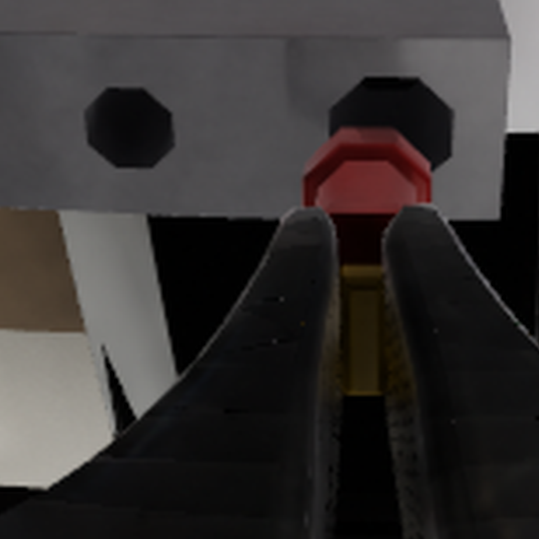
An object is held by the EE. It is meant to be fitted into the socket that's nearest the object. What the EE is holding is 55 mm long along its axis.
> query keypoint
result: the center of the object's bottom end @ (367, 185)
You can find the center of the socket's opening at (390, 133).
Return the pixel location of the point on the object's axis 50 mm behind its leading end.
(364, 323)
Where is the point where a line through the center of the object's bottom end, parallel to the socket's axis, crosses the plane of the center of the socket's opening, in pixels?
(368, 124)
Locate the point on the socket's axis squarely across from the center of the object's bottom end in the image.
(392, 195)
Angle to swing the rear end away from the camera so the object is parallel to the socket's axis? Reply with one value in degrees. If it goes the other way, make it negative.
13.1
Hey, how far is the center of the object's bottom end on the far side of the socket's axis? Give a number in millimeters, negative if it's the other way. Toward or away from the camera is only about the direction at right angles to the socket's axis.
-2
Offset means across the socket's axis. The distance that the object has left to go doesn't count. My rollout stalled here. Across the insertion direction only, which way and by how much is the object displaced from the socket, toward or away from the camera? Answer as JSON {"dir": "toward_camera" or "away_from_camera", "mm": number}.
{"dir": "toward_camera", "mm": 2}
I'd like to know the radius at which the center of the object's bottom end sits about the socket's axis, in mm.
4 mm
